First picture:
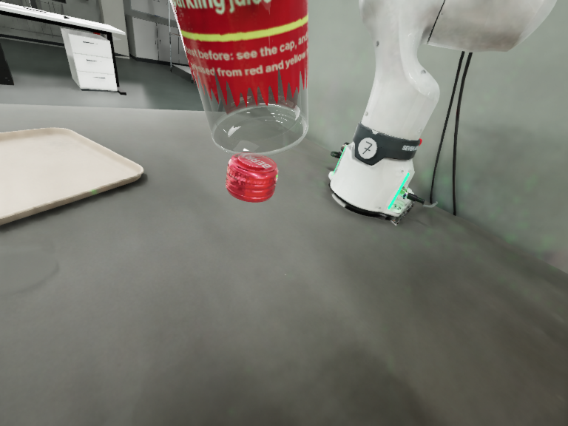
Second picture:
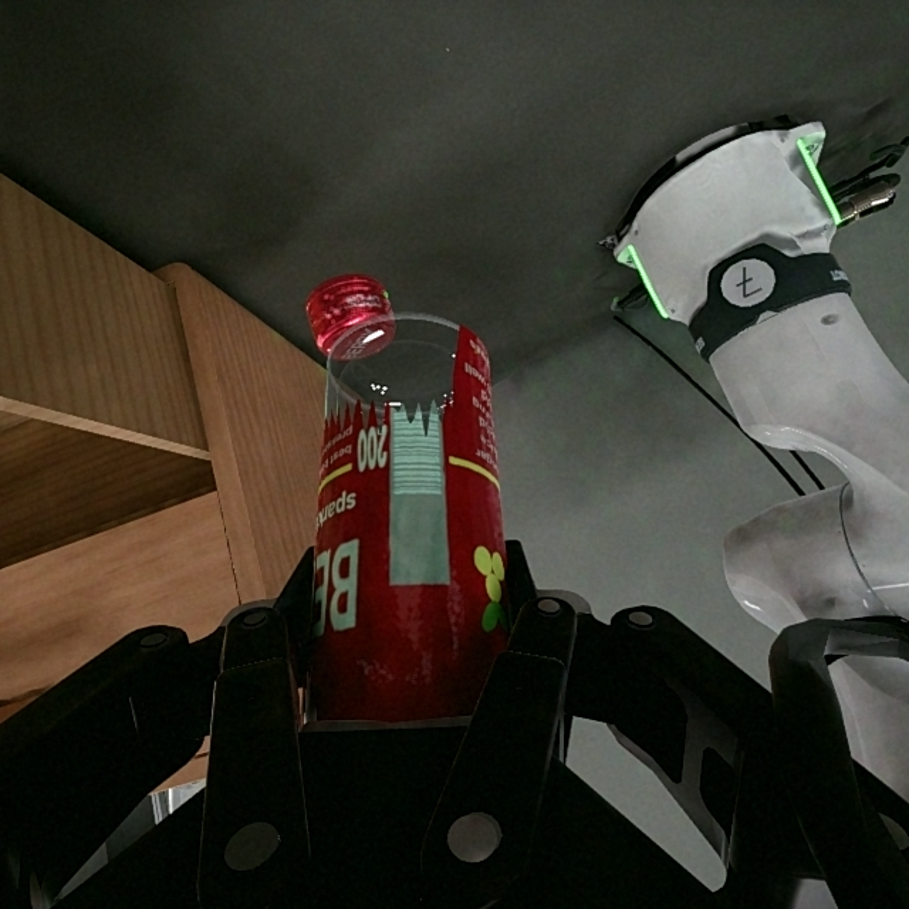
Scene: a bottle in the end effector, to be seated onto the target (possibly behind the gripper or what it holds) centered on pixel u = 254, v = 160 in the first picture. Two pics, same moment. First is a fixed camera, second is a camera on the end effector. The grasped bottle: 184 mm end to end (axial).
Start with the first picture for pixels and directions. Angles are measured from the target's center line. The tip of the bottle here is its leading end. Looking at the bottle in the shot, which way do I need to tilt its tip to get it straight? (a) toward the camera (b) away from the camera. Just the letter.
a
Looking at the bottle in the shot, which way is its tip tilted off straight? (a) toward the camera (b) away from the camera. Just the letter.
b
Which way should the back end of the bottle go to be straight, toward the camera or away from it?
Away from the camera, by 14.8°.
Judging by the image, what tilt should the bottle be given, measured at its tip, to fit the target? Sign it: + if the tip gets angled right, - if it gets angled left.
-16.1°
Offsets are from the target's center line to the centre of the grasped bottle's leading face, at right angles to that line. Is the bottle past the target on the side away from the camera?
Yes
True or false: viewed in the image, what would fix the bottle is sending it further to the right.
False
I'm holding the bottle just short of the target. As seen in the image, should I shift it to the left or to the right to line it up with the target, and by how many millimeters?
To the left, 1.2 mm
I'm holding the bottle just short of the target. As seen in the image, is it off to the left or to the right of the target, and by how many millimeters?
To the right, 1.2 mm
